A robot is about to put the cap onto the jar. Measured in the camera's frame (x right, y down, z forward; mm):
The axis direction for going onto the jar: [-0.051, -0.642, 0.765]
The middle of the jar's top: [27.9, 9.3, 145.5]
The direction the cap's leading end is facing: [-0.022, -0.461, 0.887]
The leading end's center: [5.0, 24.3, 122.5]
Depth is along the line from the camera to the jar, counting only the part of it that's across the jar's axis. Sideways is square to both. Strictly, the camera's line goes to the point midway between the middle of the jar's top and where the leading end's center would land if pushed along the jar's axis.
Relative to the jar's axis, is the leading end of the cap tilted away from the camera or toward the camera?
Away
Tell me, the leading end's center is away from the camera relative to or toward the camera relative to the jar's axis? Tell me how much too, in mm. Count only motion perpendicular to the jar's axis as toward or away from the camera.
8.3 mm toward
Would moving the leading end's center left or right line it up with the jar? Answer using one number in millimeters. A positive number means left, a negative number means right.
-23.0
